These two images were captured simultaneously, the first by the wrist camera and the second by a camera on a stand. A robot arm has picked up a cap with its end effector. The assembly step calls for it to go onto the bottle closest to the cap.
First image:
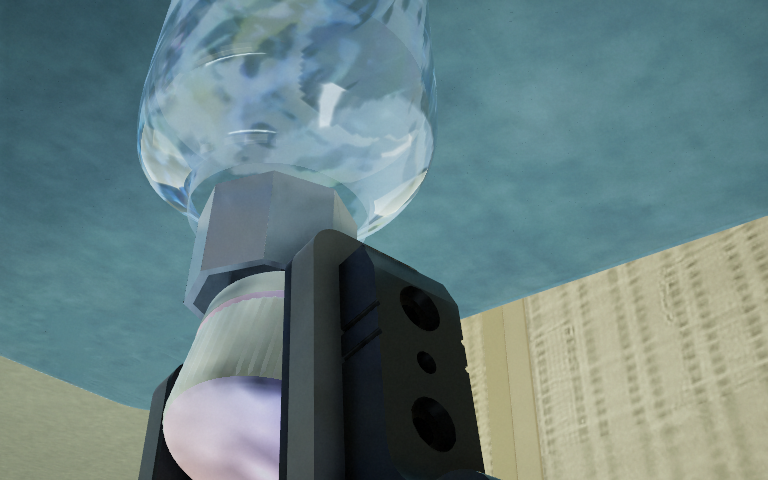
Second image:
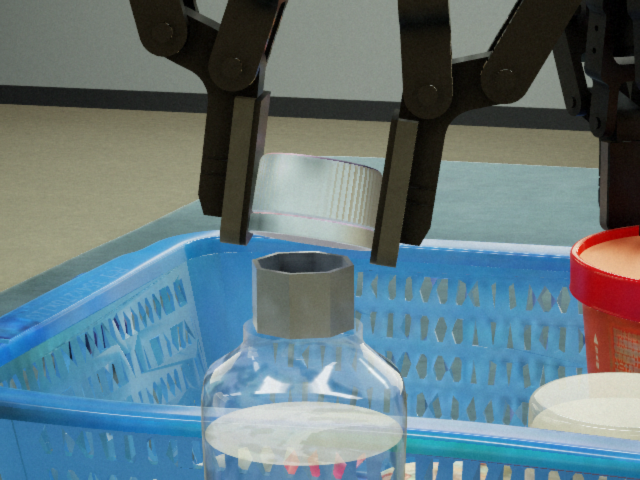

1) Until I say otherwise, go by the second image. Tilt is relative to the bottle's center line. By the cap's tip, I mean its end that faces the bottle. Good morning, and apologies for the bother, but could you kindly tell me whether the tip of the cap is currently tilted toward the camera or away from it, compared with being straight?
Toward
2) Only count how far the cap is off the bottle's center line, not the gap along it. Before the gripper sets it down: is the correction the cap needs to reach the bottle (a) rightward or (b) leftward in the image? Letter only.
b
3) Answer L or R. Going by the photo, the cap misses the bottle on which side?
R
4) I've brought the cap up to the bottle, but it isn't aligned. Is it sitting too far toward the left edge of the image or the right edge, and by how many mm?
The right edge, 2.1 mm
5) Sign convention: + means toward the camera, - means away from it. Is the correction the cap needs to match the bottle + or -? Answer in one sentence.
The correction is -.
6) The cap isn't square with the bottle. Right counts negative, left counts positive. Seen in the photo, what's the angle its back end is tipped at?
-9°
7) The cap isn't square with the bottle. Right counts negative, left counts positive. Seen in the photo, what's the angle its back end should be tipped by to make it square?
9°
